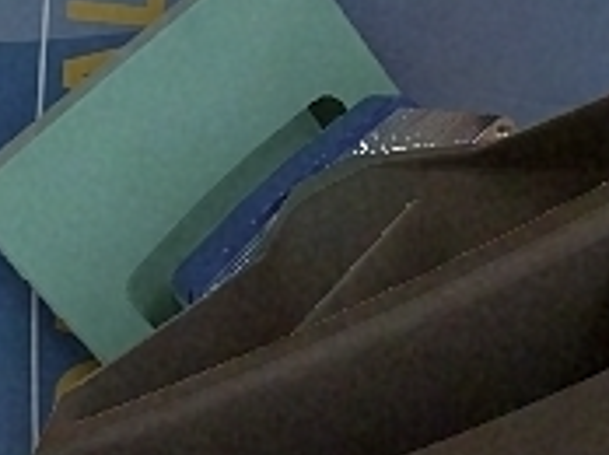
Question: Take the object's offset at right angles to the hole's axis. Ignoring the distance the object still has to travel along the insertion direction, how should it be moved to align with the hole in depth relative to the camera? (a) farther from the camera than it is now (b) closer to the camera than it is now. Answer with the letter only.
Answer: b

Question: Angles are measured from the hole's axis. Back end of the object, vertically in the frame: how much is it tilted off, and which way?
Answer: 4°, down

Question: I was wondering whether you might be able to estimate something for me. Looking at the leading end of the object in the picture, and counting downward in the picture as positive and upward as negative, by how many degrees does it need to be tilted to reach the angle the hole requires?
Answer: +4°

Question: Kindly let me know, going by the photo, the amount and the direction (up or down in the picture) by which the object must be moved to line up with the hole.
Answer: Down, 3.1 mm

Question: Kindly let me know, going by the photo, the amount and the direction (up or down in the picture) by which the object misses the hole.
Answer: Up, 3.1 mm
